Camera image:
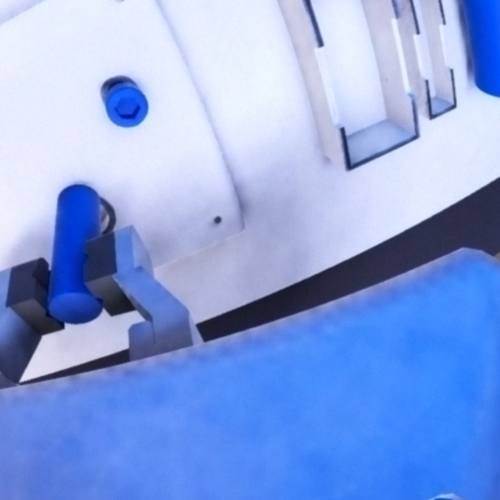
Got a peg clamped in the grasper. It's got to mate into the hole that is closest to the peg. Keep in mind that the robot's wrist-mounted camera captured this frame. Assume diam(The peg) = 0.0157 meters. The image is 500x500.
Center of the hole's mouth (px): (86, 220)
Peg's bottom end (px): (78, 201)
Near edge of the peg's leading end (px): (78, 183)
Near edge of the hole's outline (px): (86, 199)
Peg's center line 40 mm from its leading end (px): (76, 284)
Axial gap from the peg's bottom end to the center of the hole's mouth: 1.9 mm
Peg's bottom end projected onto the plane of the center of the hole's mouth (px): (78, 198)
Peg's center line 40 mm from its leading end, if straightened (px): (78, 264)
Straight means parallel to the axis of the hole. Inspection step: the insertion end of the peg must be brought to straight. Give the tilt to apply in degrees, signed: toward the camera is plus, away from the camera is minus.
-11°
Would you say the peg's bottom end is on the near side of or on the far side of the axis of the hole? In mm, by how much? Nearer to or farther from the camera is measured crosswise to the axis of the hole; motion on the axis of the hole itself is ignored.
Near side, 9.0 mm
